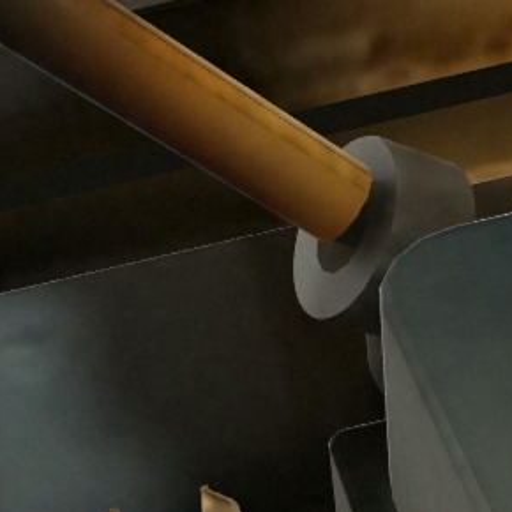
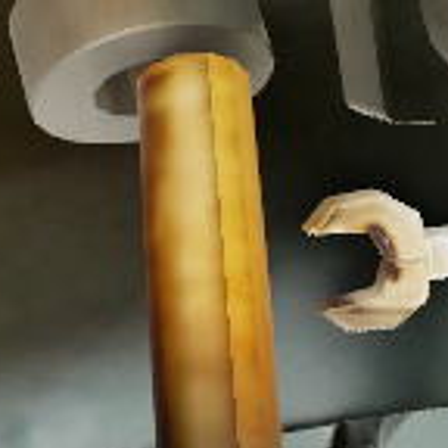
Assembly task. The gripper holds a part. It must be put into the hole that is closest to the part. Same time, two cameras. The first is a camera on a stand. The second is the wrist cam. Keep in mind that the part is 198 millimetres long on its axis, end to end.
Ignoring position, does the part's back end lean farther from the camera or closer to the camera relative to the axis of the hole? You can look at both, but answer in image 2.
Closer

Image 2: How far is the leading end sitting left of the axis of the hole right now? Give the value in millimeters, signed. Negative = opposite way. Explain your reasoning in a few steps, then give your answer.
Leading end at [193, 85], hole at [153, 88]
Gap along the axis ≈ 4.1 mm
Pushed straight in, it lands at [185, 59]
Its miss has a component of 38.6 px right
Scale that way ≈ 8.55 px/mm
Offset = 38.6 / 8.55 = 4.5 mm
=> -4.5

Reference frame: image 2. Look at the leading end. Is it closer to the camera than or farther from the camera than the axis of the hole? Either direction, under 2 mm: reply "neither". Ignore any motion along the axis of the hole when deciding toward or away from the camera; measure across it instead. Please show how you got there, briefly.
Image 2: leading end at [193, 85], hole at [153, 88]
Image 1: leading end at [344, 204], hole at [341, 228]
Let g be the gap along the axis, d the offset away from image 2's camera, and s the offset to the right in image 2
s ≈ 4.5 mm
In image 2 it looks 0.8 mm out along the axis: 0.87 g + 0.5 d - 0.01 s = 0.8
In image 1 it looks -3.4 mm across the axis (down is positive): 0.94 d + 0.35 s = -3.4
Solving: g = 4.0 mm, d = -5.3 mm
=> Closer

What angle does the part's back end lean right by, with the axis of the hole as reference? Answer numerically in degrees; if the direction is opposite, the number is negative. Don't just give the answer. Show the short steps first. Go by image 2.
Leading end at [193, 85]
30 mm back along its center line: [207, 288]
If it were straight, that would be at [253, 299]
The difference has a component of 41.7 px left
At about 9.33 px/mm, that's 41.7 / 9.33 = 4.5 mm
Its back end leans asin(4.5 / 30) = 9° that way, so its leading end points right
=> -9
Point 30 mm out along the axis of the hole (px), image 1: [169, 174]
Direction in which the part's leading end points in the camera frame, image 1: [0.83, 0.42, 0.37]
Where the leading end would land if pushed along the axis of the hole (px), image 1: [366, 211]

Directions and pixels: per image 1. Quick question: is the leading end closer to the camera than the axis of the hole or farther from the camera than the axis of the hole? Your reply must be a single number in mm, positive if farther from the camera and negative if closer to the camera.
-6.0

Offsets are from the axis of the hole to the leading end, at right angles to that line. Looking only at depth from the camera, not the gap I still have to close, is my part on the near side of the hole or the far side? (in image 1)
It's on the near side.

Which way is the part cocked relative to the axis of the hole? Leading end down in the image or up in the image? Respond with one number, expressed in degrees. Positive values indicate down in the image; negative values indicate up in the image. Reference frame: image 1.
13

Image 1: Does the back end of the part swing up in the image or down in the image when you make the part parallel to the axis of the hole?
Down
